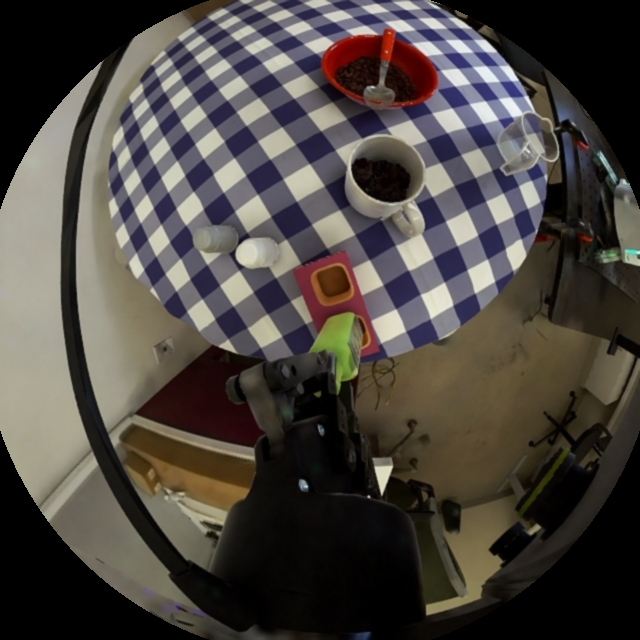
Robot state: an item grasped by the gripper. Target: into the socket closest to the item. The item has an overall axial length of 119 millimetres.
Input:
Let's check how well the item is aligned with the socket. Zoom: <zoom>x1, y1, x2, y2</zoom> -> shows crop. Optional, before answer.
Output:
<zoom>290, 280, 390, 380</zoom>
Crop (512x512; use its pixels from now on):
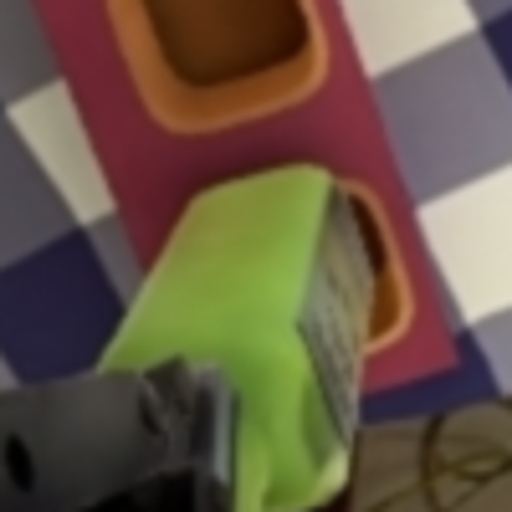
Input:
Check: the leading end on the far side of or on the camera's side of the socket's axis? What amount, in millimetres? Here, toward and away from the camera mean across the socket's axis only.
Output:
Camera's side, 12.3 mm
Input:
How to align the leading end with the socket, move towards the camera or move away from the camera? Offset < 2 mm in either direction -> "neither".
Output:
Away
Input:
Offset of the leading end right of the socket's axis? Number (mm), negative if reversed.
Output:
-7.0
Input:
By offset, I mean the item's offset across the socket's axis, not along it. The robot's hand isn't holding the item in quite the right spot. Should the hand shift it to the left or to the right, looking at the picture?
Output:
It should shift it to the right.
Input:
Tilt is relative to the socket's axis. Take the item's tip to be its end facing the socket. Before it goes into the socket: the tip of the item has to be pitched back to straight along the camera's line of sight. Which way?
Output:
Away from the lens
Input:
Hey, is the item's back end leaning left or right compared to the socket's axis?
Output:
Left
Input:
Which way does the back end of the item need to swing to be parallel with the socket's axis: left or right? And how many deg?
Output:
Right, 8°
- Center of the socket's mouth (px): (311, 280)
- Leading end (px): (280, 250)
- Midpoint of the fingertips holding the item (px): (211, 474)
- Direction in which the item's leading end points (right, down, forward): [0.23, -0.37, 0.90]
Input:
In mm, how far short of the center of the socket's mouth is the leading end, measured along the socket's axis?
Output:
Hard to tell at this size: roughly 0 to 26 mm. A closer look would help.
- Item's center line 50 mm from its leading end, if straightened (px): (282, 338)
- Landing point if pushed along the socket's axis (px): (280, 234)
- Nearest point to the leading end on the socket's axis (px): (312, 297)
